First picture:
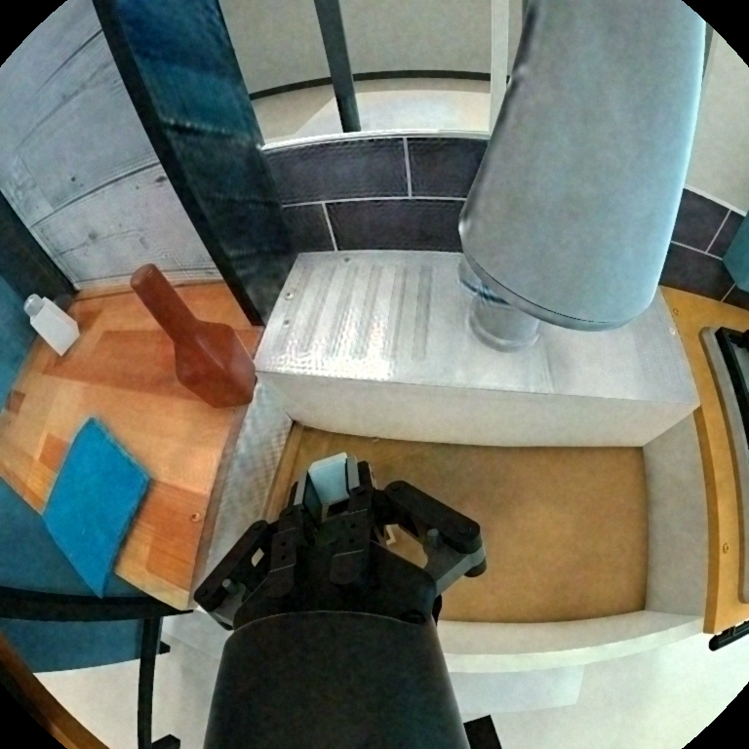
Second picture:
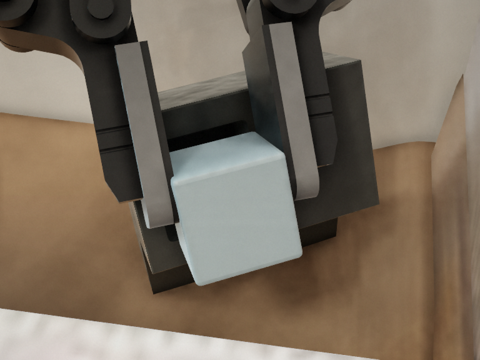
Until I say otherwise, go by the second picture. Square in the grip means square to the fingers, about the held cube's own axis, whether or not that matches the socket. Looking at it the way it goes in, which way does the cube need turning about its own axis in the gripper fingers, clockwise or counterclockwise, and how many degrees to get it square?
5° clockwise
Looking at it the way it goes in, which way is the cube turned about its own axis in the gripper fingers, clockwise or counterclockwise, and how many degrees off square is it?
5° counterclockwise
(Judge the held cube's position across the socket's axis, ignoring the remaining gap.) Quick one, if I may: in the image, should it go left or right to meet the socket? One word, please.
left
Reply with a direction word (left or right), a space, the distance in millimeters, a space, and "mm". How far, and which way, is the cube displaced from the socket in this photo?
right 0.6 mm
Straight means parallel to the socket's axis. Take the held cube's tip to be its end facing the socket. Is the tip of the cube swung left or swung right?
It's swung right.
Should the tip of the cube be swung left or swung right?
It should be swung left.
